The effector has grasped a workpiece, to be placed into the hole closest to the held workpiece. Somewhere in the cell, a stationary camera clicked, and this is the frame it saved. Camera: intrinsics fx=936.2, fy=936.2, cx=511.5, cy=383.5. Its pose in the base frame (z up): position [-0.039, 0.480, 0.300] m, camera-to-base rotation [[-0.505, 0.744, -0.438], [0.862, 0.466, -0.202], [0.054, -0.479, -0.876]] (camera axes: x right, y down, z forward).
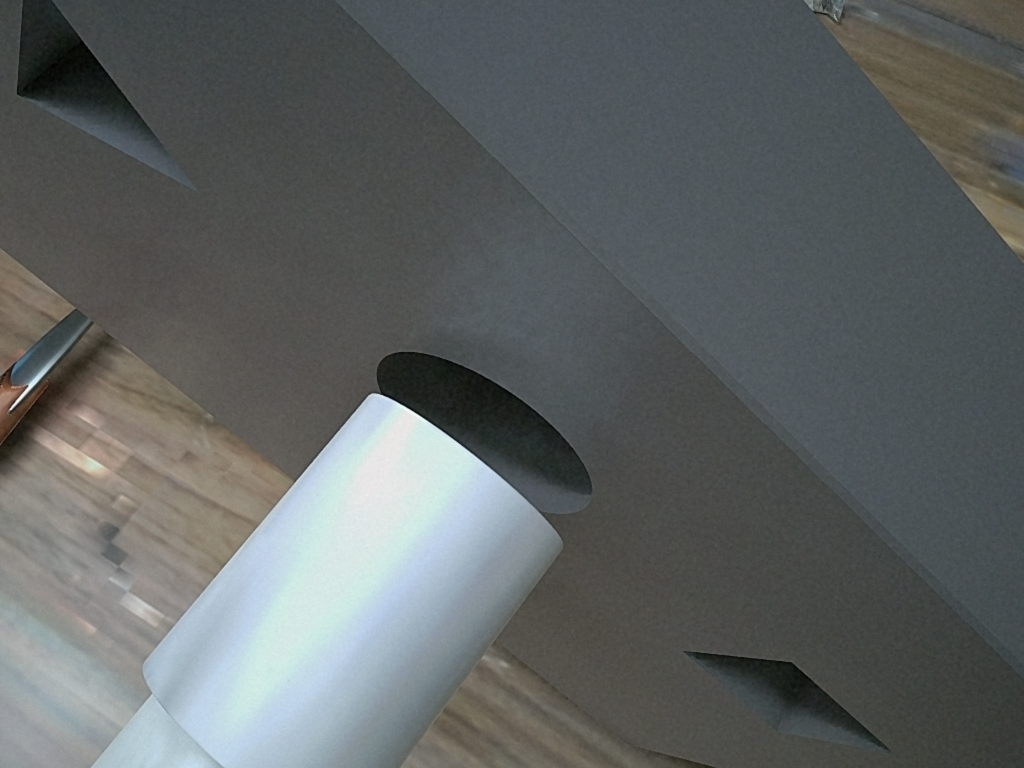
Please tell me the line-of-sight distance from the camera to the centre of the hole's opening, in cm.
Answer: 13.3 cm
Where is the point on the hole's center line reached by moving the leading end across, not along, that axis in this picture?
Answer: (457, 472)
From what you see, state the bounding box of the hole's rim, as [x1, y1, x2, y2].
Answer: [377, 351, 591, 513]
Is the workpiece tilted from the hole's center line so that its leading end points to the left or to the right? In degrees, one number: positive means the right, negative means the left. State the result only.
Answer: 4
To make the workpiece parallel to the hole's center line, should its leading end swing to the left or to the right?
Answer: Left
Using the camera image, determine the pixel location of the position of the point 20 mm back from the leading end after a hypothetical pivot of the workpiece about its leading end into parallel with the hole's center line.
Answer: (383, 594)
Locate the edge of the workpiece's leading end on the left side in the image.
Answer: (370, 395)
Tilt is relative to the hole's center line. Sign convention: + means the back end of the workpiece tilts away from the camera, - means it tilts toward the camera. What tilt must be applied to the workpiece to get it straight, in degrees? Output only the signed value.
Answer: -12
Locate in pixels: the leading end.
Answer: (465, 471)
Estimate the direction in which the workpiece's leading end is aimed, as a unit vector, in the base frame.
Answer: [-0.97, 0.12, 0.19]
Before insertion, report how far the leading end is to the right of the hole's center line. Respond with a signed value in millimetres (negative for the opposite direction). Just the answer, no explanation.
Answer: 0.9
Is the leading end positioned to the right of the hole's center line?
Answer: Yes
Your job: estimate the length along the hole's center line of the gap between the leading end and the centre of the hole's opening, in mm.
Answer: 6.3
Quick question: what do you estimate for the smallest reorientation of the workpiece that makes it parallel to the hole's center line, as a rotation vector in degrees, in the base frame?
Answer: [0, -11, 7]
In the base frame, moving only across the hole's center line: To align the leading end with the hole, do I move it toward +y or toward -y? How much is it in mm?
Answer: 1.3 mm -y
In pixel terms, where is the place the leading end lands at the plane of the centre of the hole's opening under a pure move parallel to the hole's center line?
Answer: (489, 436)
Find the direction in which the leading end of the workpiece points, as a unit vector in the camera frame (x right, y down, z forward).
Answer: [0.61, -0.76, 0.23]
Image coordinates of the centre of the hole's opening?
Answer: (481, 437)
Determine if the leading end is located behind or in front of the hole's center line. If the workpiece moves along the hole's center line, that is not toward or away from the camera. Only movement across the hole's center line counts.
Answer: In front
